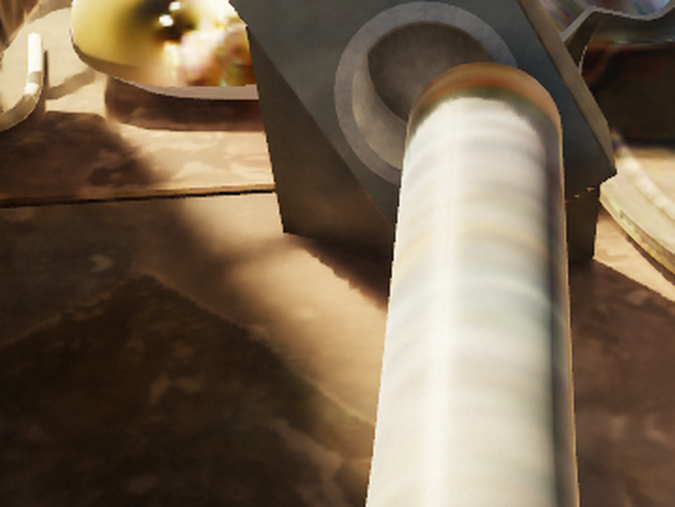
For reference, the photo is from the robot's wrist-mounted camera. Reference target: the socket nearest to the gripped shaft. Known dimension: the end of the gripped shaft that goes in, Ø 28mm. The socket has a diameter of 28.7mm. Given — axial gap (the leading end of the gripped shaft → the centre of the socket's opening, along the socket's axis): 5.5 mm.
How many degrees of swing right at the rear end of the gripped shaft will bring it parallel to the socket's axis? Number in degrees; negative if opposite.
-2
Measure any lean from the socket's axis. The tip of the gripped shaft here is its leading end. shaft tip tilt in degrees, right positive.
-2
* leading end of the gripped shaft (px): x=484, y=131
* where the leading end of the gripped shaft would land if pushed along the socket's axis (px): x=485, y=120
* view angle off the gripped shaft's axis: 32°
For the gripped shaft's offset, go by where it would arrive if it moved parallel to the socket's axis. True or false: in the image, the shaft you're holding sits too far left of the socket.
False
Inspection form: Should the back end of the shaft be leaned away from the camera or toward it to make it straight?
The back end should be leaned 12° toward the camera.
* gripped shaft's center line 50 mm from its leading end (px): x=479, y=316
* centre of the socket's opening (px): x=429, y=102
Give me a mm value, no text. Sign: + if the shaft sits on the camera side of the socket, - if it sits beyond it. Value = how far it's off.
-2
